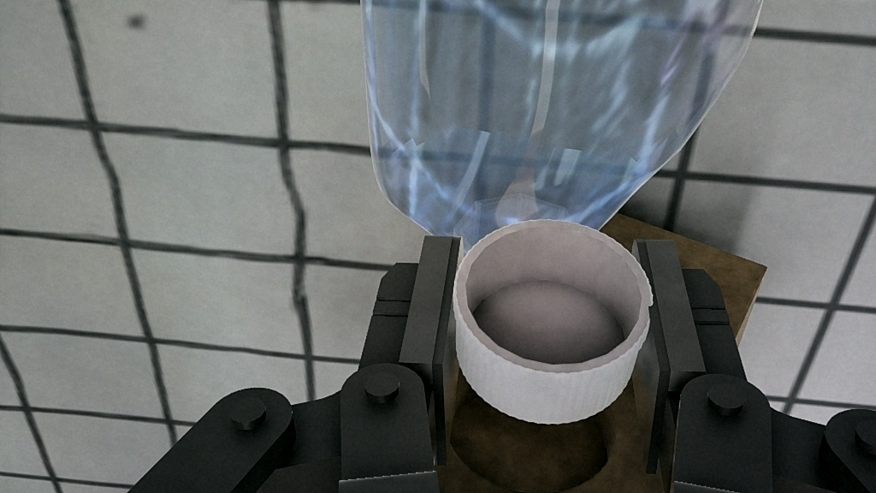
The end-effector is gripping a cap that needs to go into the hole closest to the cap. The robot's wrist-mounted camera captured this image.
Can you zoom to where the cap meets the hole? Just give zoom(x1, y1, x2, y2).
zoom(350, 173, 670, 493)
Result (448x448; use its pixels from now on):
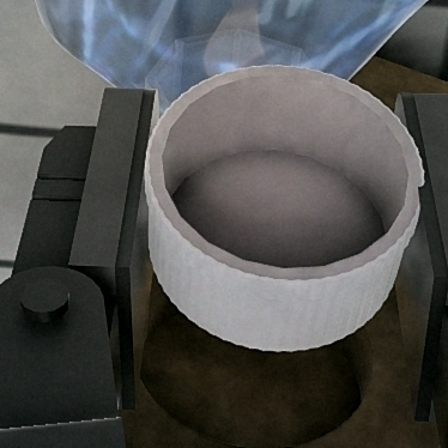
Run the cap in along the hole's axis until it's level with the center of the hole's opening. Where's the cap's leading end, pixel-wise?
(257, 335)
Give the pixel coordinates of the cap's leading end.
(271, 247)
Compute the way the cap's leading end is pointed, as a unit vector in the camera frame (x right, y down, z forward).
[0.00, 0.66, 0.75]
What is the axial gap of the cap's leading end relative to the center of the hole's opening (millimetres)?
17.2
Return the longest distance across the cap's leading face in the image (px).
249
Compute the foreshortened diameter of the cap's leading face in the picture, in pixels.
202
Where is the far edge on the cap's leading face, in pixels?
(286, 153)
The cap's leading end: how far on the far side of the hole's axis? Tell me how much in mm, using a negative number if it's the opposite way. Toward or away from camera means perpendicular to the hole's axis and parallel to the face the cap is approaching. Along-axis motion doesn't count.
1.9
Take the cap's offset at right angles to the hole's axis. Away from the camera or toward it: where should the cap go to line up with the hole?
Toward it
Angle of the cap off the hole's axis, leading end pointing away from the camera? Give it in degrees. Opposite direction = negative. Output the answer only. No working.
8
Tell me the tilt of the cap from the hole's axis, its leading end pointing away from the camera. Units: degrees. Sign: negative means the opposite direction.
8
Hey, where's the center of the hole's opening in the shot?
(252, 345)
